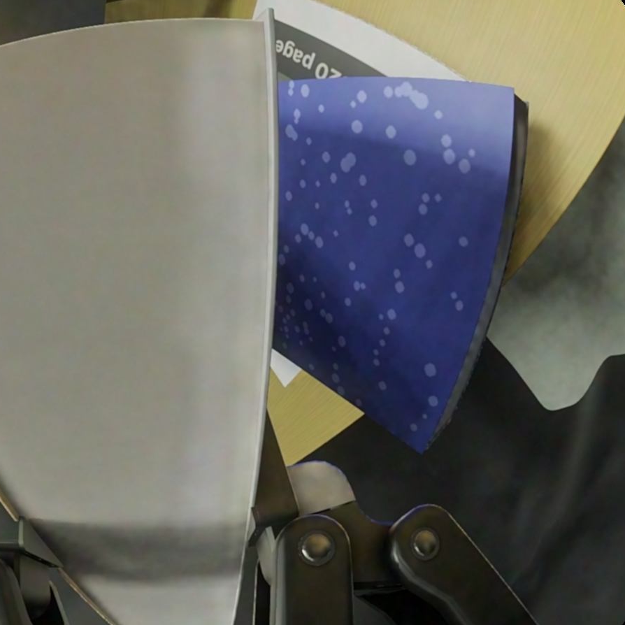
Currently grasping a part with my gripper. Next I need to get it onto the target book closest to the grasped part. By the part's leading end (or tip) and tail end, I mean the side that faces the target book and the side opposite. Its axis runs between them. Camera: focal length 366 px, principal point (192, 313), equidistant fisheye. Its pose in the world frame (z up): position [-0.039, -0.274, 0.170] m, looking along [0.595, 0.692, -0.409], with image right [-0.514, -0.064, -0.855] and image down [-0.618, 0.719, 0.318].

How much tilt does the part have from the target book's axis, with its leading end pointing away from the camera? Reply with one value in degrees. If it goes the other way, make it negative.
-22

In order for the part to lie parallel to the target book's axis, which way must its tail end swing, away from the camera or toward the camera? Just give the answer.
Toward

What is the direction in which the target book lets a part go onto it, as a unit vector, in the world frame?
[0.00, 0.00, -1.00]

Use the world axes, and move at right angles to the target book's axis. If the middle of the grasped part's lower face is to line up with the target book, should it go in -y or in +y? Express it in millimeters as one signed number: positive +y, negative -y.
-11.7

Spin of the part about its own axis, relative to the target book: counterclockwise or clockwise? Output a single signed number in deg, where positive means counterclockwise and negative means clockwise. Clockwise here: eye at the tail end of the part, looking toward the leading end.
1

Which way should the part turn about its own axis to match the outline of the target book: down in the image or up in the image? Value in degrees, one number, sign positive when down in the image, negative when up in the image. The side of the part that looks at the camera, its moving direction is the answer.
1

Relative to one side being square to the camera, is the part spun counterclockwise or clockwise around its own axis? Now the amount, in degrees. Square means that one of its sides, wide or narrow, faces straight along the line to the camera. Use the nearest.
Clockwise, 24°

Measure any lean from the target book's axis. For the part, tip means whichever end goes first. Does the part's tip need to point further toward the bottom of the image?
No

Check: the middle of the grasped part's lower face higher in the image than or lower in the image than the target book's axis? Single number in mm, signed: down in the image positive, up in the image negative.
15.1

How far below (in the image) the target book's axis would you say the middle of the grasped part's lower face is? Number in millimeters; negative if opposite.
15.1

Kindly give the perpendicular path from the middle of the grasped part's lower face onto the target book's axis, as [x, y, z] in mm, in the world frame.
[9.6, -11.7, 0.0]

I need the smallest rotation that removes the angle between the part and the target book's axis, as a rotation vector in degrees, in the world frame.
[5, -24, 0]
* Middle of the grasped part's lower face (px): (185, 286)
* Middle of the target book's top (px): (273, 229)
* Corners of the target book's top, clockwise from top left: (163, 100), (514, 86), (422, 455), (182, 287)
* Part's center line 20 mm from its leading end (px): (144, 290)
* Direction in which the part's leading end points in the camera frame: [0.99, -0.10, 0.07]
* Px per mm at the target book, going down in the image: 1.8
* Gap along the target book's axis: 62.7 mm
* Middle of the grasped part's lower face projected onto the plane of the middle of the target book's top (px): (280, 255)
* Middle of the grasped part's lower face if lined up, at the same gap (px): (177, 256)
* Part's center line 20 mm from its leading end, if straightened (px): (148, 298)
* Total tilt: 25°
